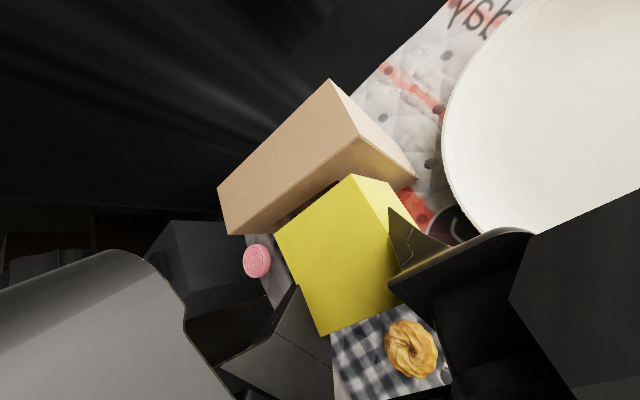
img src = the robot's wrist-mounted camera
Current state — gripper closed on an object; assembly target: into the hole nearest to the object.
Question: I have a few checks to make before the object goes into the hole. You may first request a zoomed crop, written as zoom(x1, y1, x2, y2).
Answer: zoom(180, 50, 490, 360)
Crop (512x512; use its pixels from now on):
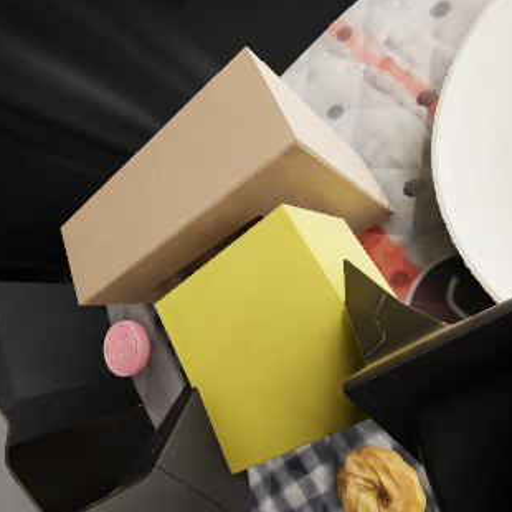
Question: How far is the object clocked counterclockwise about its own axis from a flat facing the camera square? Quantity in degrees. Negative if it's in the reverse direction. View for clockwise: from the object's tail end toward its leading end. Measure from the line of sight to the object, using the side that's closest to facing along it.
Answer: +25
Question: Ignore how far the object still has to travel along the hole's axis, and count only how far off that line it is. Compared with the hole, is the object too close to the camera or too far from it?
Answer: Too close
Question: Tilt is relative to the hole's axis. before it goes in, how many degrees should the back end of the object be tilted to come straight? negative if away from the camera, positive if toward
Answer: +3°
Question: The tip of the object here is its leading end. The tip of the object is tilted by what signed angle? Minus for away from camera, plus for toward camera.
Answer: +3°
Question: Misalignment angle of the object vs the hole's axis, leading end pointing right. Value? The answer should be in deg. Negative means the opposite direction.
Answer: -6
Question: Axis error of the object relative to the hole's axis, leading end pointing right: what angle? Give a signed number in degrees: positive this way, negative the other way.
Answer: -6
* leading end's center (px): x=256, y=257
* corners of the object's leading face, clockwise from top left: x=152, y=304, x=282, y=202, x=342, y=218, x=240, y=289
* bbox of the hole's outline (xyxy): [147, 214, 324, 292]
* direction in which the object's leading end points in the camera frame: [-0.47, -0.83, 0.30]
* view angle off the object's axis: 76°
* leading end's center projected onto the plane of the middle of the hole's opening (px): x=248, y=240
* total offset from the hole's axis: 22.7 mm
